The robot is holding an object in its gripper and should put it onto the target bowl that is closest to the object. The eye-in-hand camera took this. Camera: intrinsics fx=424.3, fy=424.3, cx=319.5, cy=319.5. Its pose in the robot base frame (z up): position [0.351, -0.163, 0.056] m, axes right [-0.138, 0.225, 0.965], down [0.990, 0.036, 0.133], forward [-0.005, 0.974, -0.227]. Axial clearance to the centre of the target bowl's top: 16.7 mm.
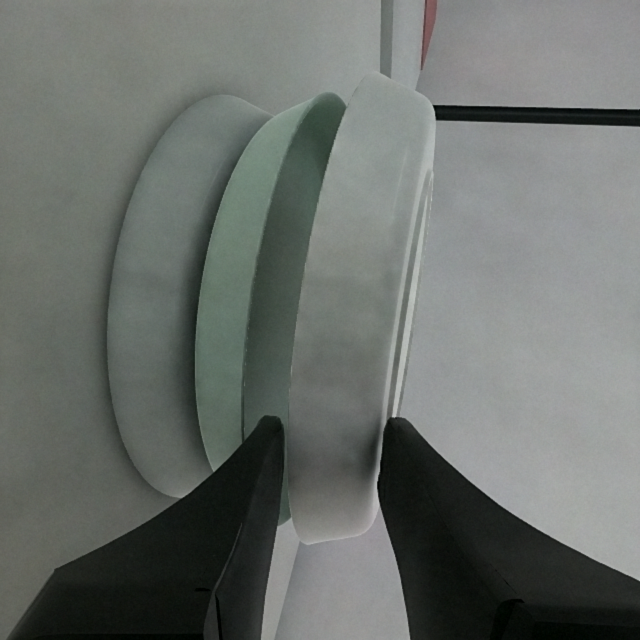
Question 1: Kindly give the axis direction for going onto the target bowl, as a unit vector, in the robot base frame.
[0.00, 0.00, -1.00]

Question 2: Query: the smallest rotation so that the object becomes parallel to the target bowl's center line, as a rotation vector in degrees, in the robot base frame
[-1, -1, 0]

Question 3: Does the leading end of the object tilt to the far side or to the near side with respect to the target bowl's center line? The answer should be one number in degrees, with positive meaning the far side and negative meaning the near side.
1

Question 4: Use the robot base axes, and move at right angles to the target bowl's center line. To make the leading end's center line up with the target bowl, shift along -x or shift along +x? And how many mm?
1.9 mm +x

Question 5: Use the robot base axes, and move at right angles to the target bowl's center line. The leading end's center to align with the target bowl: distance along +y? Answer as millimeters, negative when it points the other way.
9.3

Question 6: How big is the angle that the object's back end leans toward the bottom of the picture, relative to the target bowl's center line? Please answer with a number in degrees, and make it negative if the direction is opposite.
1

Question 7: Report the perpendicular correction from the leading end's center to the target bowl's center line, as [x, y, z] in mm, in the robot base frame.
[1.9, 9.3, 0.0]

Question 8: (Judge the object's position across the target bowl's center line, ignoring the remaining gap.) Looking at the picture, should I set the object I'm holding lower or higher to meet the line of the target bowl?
lower

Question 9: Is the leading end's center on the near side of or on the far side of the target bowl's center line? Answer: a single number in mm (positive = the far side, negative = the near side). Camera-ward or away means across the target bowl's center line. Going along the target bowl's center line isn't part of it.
-9.3

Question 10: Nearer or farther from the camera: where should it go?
farther

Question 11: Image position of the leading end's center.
(358, 314)

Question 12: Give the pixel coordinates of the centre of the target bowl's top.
(325, 314)

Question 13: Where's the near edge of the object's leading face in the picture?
(297, 303)

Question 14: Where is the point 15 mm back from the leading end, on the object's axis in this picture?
(392, 319)

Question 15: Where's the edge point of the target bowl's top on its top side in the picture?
(352, 117)

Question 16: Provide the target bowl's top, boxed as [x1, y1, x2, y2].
[242, 92, 362, 527]

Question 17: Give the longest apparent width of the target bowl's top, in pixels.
438

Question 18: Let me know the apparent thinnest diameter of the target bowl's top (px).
105

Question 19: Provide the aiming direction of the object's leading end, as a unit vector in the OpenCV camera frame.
[-0.96, -0.15, 0.24]

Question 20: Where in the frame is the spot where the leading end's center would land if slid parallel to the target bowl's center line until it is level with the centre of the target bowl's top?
(322, 309)

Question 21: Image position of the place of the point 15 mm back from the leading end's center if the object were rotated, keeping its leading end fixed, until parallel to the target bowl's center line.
(392, 318)
